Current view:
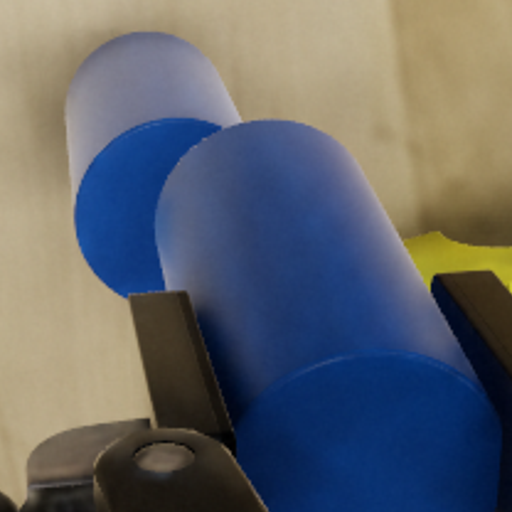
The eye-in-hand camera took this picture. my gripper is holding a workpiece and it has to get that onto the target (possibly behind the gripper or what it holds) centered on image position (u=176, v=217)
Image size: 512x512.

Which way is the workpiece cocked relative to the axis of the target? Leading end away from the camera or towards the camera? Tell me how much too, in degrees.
Towards, 7°
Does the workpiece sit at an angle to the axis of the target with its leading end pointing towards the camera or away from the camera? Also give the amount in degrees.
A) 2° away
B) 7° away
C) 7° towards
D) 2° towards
C
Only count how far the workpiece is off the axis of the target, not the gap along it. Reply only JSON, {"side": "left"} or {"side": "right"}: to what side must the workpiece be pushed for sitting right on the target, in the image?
{"side": "left"}
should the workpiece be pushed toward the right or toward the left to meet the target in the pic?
toward the left
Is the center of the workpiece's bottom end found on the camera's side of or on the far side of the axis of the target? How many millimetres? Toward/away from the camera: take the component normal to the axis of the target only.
Camera's side, 1 mm
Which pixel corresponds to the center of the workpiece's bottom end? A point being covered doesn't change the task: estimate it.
(263, 218)
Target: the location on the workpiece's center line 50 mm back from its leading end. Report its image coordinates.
(342, 427)
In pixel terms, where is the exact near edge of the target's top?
(141, 124)
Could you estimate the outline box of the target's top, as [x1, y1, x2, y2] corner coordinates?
[73, 120, 278, 311]
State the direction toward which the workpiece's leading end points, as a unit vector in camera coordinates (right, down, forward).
[-0.08, -0.40, 0.91]
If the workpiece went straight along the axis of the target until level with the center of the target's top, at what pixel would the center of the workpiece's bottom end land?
(247, 185)
